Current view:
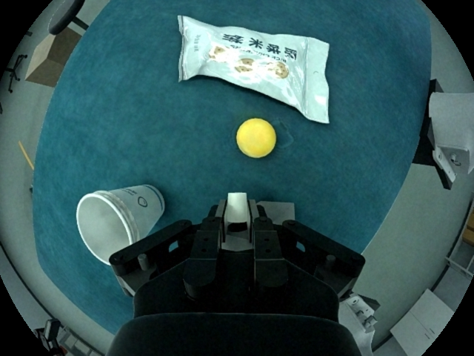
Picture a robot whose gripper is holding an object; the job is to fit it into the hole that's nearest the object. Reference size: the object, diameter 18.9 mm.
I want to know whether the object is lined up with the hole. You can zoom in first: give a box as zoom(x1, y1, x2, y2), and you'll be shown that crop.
zoom(180, 160, 280, 260)
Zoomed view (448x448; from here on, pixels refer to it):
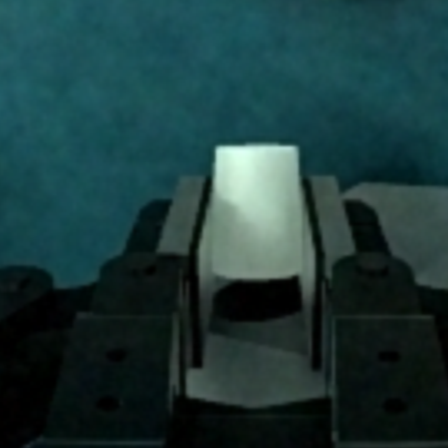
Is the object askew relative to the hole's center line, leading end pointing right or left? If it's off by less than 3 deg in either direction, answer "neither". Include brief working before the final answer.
Leading end at [257, 269]
20 mm back along its center line: [256, 169]
If it were straight, that would be at [243, 173]
The difference has a component of 14.4 px right
At about 5.18 px/mm, that's 14.4 / 5.18 = 2.8 mm
Its tail end leans asin(2.8 / 20) = 8° that way, so its leading end points left
Final answer: Left
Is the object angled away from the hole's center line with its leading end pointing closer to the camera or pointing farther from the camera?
Closer
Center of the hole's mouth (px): [263, 296]
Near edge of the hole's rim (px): [267, 320]
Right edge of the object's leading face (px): [305, 268]
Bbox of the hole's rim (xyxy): [207, 274, 318, 322]
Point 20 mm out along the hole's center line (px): [249, 203]
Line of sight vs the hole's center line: 66 deg
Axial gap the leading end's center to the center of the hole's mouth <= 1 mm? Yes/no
No
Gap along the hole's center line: 6.0 mm
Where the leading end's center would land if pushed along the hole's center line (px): [261, 297]
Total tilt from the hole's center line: 13 deg
